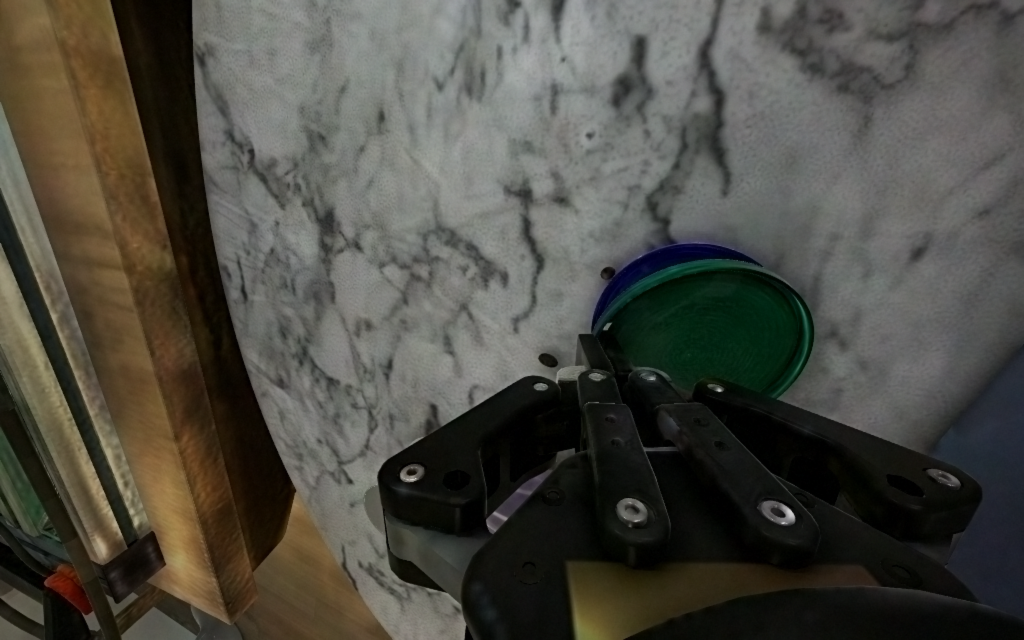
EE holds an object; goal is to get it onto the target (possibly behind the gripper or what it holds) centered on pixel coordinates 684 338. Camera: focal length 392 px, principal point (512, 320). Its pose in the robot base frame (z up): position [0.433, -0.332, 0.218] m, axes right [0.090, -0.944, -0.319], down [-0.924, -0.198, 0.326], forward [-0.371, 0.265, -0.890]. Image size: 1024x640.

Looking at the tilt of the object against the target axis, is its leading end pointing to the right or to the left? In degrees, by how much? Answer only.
left, 7 degrees

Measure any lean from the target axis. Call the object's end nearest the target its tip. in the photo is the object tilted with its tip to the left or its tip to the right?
left

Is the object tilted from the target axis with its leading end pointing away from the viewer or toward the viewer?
toward

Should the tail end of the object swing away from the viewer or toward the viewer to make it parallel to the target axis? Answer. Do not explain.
toward

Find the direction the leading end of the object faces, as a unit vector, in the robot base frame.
[0.23, 0.24, -0.94]

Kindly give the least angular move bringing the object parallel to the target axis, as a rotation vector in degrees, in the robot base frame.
[-14, 14, 0]

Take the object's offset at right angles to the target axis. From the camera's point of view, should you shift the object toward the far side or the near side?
The far side

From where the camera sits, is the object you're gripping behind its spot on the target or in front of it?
In front

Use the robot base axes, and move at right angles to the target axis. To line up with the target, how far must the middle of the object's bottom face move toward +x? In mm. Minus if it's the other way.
-1.3
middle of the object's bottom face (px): (688, 351)
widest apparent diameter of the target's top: 204 px
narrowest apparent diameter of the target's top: 175 px
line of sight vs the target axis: 22 degrees
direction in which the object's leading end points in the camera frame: [0.10, -0.57, 0.82]
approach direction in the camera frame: [0.32, -0.33, 0.89]
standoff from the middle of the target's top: 19.1 mm
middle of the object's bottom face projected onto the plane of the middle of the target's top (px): (685, 335)
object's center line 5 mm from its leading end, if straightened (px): (689, 356)
